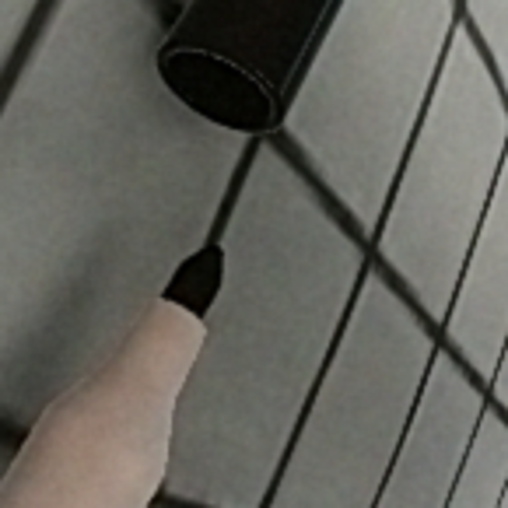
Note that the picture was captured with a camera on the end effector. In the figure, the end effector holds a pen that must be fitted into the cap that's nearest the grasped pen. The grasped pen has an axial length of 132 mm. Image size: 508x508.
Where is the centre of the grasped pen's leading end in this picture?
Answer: [216, 247]
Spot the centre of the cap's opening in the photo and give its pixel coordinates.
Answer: [217, 90]
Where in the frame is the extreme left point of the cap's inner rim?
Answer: [167, 62]
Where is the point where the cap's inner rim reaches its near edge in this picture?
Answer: [230, 65]
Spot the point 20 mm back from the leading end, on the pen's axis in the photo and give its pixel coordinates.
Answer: [105, 440]
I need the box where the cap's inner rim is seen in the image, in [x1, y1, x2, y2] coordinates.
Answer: [167, 52, 270, 127]
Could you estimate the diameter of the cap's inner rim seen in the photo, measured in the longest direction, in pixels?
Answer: 115 px
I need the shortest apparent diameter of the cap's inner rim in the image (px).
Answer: 53 px
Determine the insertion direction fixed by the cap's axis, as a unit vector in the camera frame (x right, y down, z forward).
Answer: [0.47, -0.81, 0.36]
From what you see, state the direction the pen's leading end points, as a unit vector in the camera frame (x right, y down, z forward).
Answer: [0.48, -0.80, 0.35]
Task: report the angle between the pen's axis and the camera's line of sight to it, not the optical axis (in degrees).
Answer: 71°
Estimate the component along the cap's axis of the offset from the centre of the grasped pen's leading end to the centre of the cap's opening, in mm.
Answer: 17.6 mm
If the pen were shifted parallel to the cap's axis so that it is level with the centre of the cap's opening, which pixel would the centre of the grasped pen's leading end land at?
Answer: [297, 97]
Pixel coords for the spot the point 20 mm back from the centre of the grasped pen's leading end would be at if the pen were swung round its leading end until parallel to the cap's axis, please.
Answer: [108, 441]
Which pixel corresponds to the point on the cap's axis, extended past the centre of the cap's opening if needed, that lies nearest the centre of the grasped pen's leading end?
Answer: [136, 230]
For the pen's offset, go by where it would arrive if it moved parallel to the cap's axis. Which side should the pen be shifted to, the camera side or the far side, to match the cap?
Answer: The far side, 7.1 mm.
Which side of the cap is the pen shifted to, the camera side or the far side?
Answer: The camera side, 7.1 mm.
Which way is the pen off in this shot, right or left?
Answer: It's off to the right.
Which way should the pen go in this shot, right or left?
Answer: It should go left.
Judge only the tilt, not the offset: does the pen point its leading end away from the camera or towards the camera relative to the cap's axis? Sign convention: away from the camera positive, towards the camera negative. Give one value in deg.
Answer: -1
